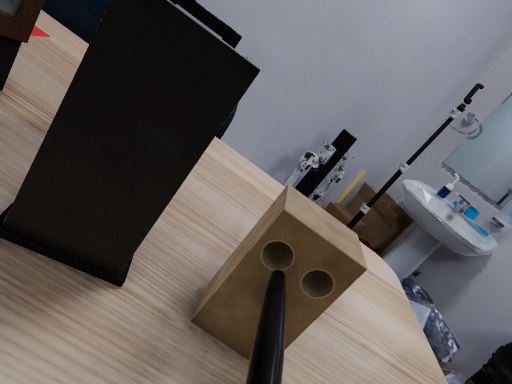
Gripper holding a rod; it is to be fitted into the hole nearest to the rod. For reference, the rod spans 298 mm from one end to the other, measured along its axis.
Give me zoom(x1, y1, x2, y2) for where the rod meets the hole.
zoom(220, 220, 340, 340)
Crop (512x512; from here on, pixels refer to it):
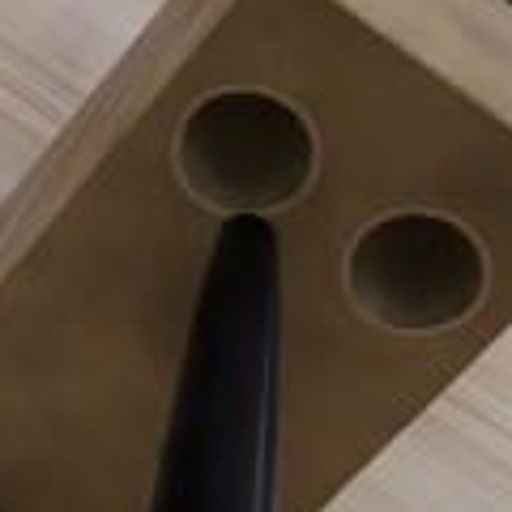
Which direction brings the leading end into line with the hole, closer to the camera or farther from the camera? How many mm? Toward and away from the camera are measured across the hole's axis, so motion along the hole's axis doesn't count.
closer, 6.6 mm
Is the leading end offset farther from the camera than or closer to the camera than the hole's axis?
farther
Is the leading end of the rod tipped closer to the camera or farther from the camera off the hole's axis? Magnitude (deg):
0°
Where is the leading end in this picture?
(247, 232)
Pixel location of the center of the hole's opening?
(244, 152)
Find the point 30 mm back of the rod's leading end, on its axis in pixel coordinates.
(224, 403)
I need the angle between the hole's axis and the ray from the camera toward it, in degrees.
30°
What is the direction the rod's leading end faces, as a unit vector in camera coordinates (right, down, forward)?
[0.13, -0.33, 0.94]
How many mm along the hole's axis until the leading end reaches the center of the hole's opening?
6.3 mm
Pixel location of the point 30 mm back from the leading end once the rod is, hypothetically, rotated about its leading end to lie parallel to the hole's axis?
(224, 404)
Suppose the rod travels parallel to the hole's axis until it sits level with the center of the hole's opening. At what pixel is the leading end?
(251, 203)
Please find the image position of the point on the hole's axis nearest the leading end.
(240, 180)
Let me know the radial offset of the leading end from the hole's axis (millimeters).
6.8 mm
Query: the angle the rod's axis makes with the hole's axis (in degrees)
0°
